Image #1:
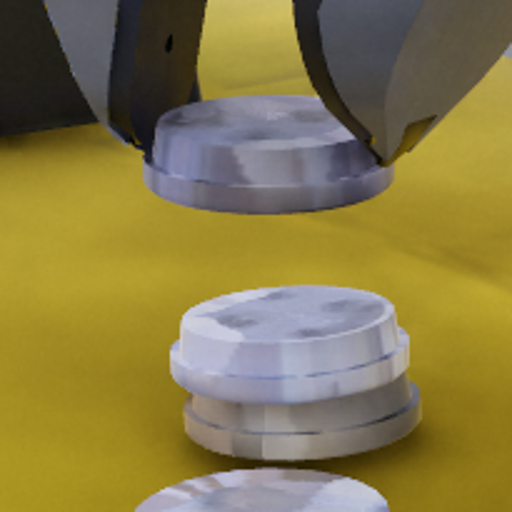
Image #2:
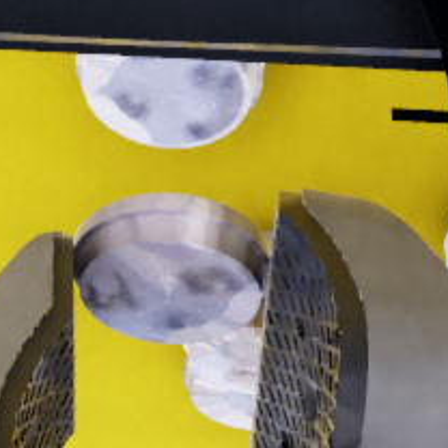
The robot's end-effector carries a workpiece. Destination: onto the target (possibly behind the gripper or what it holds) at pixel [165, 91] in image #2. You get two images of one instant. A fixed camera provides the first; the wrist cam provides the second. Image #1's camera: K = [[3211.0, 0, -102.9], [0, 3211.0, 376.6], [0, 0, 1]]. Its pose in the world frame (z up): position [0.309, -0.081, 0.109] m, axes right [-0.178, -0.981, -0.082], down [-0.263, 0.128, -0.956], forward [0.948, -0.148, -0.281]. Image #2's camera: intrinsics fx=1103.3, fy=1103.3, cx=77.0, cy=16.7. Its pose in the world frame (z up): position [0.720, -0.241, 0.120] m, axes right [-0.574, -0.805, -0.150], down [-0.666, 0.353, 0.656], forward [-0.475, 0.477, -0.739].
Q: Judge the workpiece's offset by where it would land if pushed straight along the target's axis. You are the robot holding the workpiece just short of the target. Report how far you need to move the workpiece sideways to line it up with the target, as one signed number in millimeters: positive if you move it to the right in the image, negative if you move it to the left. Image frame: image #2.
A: -3.1 mm
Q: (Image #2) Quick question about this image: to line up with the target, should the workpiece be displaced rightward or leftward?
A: It should be displaced leftward.
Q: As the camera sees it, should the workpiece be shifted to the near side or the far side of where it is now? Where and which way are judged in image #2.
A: the near side
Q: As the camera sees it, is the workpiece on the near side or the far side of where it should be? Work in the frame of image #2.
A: the far side
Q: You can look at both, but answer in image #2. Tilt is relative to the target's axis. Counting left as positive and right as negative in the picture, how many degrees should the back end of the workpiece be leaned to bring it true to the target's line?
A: 3.1°
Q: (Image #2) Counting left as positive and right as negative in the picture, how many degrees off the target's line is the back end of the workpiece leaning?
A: -3.1°
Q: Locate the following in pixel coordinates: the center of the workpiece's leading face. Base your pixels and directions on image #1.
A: (268, 182)
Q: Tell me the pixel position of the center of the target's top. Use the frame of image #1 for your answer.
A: (287, 312)
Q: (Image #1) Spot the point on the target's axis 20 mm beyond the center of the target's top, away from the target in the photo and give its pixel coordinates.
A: (278, 133)
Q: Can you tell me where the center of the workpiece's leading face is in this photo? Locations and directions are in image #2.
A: (170, 252)
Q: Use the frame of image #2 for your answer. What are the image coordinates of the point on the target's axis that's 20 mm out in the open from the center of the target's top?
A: (151, 206)
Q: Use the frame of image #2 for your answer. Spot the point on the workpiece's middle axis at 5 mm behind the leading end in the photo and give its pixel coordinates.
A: (169, 285)
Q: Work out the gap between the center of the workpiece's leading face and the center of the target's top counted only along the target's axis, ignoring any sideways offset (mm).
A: 17.6 mm
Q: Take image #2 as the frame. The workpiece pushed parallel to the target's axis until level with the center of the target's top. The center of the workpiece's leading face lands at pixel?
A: (181, 152)
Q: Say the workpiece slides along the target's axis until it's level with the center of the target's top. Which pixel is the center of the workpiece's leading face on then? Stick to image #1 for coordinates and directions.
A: (276, 344)
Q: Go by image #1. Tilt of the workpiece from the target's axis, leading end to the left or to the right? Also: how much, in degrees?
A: Left, 2.6°
